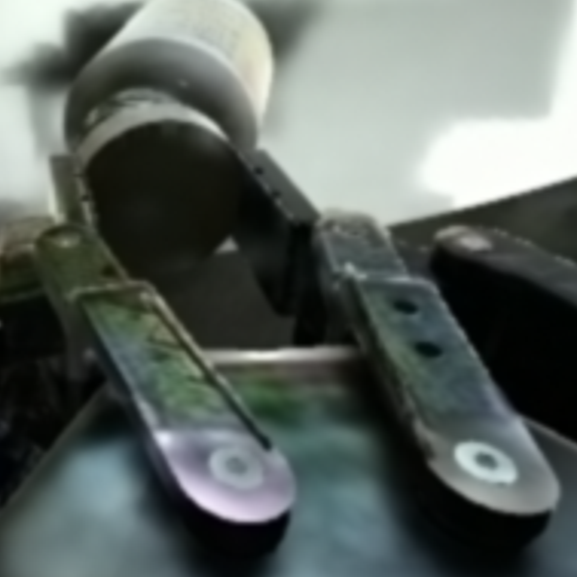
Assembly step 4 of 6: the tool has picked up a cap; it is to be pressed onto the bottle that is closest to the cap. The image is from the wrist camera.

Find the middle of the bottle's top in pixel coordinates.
x=134, y=172
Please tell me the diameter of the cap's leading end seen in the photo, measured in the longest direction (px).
168 px
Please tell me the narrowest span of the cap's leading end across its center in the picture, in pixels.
146 px
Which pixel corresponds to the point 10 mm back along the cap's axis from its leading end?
x=160, y=199
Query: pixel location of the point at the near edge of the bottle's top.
x=162, y=117
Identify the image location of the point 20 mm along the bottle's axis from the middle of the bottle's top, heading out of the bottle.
x=114, y=208
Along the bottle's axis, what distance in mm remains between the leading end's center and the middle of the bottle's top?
10.5 mm
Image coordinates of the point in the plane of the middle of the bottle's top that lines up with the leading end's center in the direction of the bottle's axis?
x=160, y=163
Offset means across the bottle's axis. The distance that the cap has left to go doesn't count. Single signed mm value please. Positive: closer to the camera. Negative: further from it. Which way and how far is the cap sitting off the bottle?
5.7
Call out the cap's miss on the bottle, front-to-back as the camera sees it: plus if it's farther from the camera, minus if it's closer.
-5.7 mm
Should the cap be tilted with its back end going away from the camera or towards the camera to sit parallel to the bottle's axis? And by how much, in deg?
away, 11.2°
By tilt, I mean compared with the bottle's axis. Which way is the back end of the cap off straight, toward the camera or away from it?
Toward the camera, by 11.2°.
